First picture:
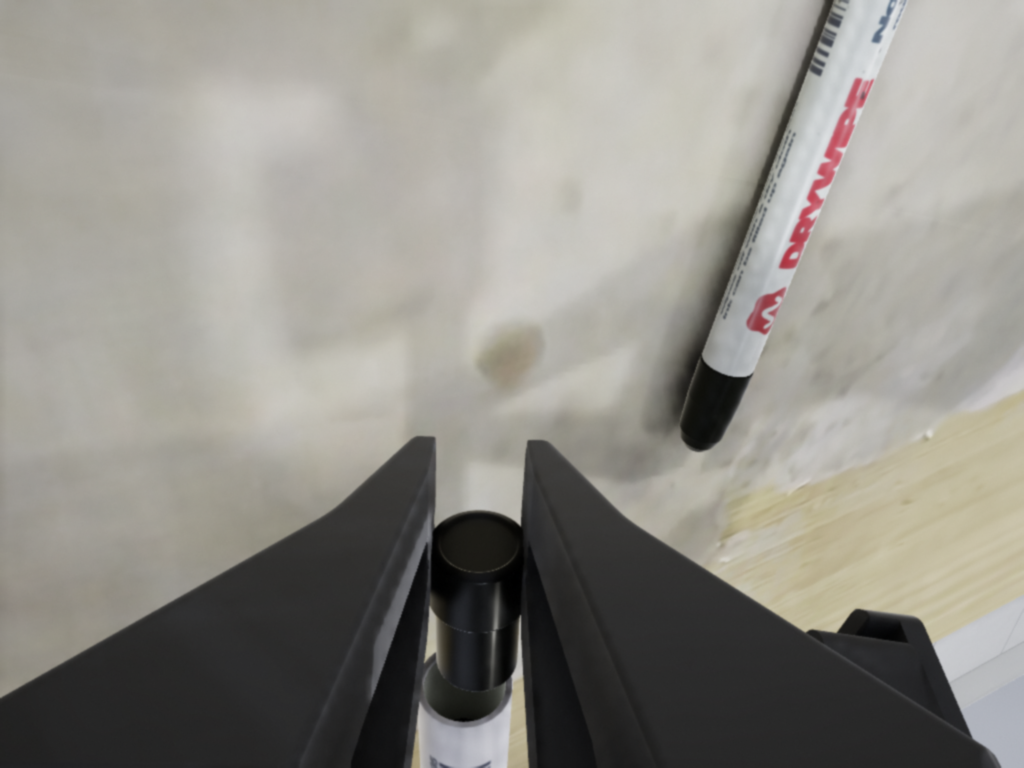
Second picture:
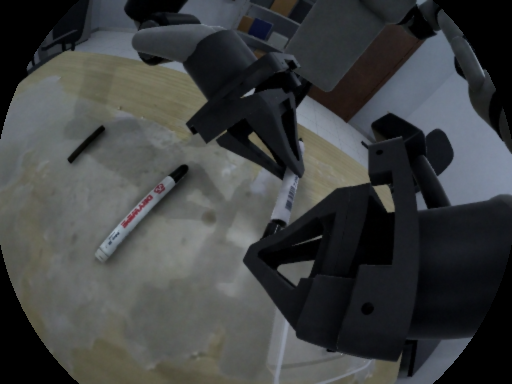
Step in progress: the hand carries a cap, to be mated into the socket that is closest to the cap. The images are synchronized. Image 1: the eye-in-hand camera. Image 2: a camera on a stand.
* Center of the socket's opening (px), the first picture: (464, 683)
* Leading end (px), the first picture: (477, 659)
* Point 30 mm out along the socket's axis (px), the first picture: (466, 546)
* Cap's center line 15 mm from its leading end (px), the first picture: (478, 589)
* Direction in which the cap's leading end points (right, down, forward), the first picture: [-0.03, 0.82, 0.57]
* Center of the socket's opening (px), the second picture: (278, 223)
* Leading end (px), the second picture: (274, 226)
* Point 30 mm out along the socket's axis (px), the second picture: (267, 259)
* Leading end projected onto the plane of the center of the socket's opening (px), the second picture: (275, 222)
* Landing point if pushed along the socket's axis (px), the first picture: (476, 671)
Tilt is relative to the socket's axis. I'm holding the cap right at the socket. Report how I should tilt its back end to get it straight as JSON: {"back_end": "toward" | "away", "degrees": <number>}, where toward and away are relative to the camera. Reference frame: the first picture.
{"back_end": "toward", "degrees": 4}
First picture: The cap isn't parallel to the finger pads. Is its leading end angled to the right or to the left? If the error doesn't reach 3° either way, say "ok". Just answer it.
ok
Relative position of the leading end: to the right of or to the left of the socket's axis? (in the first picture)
Right
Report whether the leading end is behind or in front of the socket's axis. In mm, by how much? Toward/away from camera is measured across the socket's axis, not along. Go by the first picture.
Behind, 1.9 mm
